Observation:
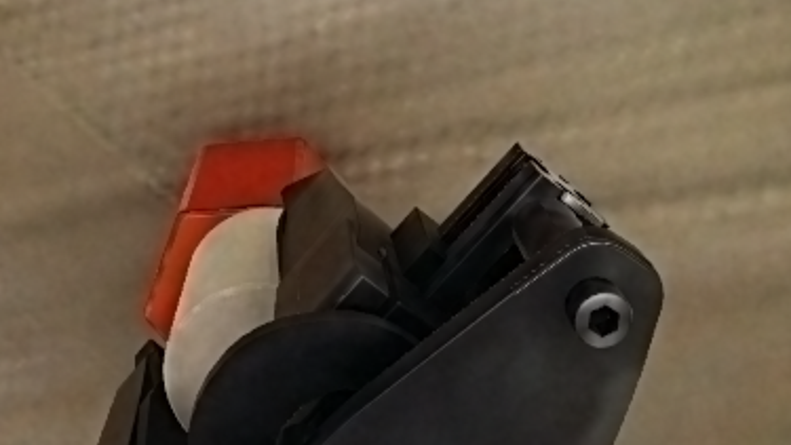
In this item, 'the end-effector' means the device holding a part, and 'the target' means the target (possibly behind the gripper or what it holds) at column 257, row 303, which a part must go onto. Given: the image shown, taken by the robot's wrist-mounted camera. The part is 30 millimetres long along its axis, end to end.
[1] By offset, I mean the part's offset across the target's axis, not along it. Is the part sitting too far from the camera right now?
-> No
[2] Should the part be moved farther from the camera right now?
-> Yes
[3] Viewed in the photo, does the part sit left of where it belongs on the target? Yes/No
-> No
